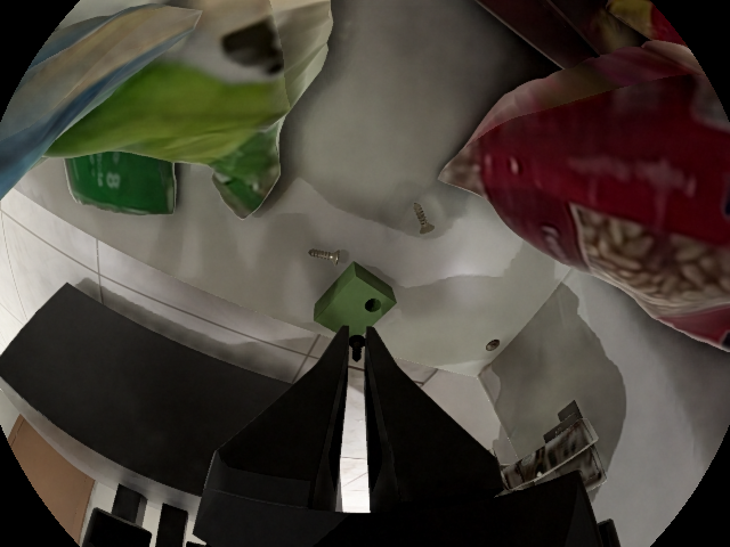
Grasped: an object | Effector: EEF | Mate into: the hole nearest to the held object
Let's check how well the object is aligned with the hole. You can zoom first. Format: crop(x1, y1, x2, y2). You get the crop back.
crop(310, 280, 430, 400)
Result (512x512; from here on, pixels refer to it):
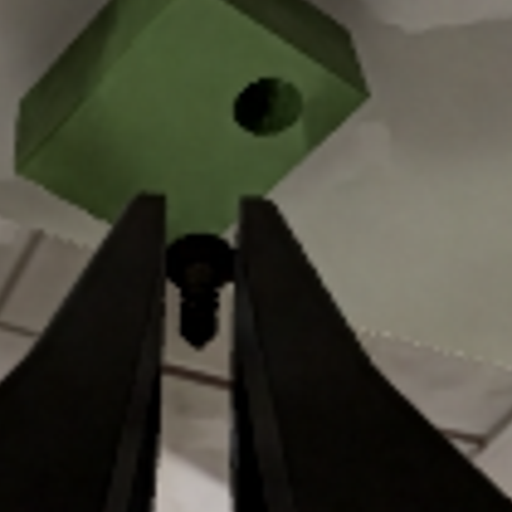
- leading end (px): (200, 259)
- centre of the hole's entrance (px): (268, 107)
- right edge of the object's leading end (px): (238, 255)
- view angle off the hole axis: 38°
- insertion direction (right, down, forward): [-0.10, -0.51, 0.85]
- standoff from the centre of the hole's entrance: 25 mm
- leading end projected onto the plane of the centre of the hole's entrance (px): (183, 108)
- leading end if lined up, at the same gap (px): (299, 256)
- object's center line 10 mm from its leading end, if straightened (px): (209, 334)

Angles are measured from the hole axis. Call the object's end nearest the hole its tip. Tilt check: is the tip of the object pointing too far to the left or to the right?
right

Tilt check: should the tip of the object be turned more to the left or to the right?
left

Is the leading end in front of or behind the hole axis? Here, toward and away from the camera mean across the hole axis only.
in front

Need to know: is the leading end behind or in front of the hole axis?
in front

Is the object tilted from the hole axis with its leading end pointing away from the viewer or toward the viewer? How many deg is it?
away, 5°
